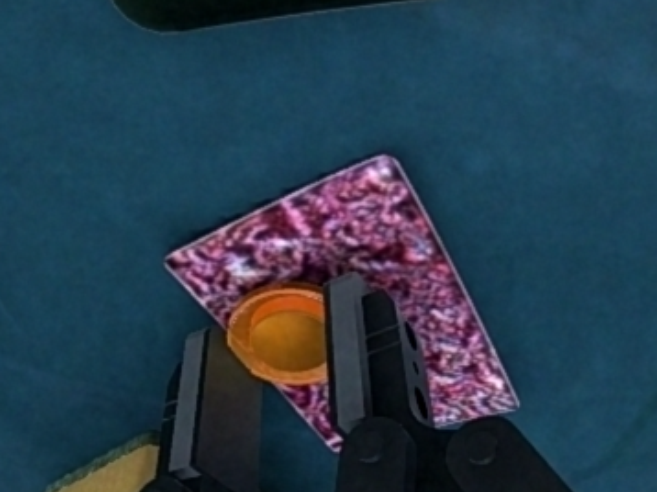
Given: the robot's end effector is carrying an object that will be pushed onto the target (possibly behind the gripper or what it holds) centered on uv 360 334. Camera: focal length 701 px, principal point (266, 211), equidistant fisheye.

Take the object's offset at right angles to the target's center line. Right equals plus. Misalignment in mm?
-15.5 mm
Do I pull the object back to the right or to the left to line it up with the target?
right
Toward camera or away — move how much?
9.2 mm away from the camera.
